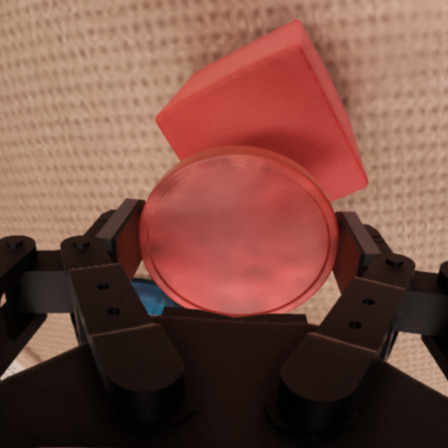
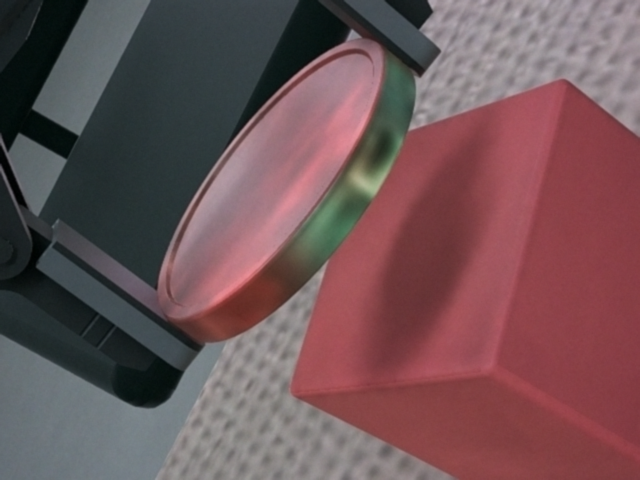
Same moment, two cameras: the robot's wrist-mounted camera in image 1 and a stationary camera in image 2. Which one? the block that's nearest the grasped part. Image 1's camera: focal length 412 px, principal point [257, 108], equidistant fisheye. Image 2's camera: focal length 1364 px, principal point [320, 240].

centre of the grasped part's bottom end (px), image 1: [238, 236]
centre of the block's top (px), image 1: [261, 153]
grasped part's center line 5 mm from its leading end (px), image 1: [238, 244]
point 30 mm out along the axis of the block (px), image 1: [254, 191]
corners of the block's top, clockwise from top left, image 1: [149, 117], [296, 41], [370, 186], [234, 240]
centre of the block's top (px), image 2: [416, 242]
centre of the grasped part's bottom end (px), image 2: [296, 198]
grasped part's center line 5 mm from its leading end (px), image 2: [278, 184]
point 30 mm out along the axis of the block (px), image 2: [316, 181]
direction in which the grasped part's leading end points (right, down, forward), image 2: [0.74, 0.57, 0.36]
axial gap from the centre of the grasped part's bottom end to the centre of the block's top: 39.1 mm
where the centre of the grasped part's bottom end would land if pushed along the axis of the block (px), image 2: [433, 280]
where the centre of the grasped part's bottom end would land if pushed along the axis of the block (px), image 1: [250, 182]
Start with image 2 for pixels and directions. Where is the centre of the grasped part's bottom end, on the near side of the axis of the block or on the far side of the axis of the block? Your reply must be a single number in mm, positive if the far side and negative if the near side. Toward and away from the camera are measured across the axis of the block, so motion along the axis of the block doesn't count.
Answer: -14.2
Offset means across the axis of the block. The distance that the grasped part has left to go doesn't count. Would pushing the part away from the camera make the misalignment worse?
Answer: No
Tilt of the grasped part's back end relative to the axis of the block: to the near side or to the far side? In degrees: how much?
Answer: far side, 7°
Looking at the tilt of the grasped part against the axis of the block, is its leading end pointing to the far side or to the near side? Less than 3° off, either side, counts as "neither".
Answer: near side
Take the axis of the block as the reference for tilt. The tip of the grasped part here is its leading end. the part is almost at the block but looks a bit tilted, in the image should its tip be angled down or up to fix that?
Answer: its tip should be angled up.
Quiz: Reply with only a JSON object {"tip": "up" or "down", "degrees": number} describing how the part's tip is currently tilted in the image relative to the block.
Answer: {"tip": "down", "degrees": 6}
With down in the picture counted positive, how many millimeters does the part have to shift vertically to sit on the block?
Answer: -5.3 mm
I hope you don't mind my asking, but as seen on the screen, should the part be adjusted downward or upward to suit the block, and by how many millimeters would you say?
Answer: Upward, 5.3 mm
